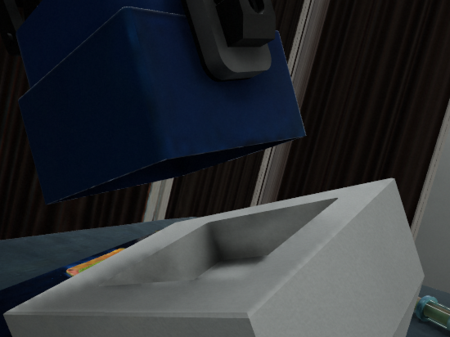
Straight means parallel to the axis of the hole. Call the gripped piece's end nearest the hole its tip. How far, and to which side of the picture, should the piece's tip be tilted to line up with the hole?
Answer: 5° to the right

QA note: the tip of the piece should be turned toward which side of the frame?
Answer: Right

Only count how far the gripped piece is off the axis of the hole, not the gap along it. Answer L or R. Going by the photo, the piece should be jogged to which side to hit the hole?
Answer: R

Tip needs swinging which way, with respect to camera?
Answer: Away from the camera.

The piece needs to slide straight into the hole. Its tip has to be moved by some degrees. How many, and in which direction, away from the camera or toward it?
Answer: 6 degrees, away from the camera.

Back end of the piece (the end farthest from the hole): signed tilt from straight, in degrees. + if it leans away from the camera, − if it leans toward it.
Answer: 6°

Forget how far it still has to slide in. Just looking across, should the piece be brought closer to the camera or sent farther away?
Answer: farther away

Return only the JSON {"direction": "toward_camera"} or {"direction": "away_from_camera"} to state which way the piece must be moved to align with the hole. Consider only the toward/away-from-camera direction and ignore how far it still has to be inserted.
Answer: {"direction": "away_from_camera"}

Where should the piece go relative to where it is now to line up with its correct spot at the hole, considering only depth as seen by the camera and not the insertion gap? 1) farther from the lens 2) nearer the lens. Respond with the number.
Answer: 1
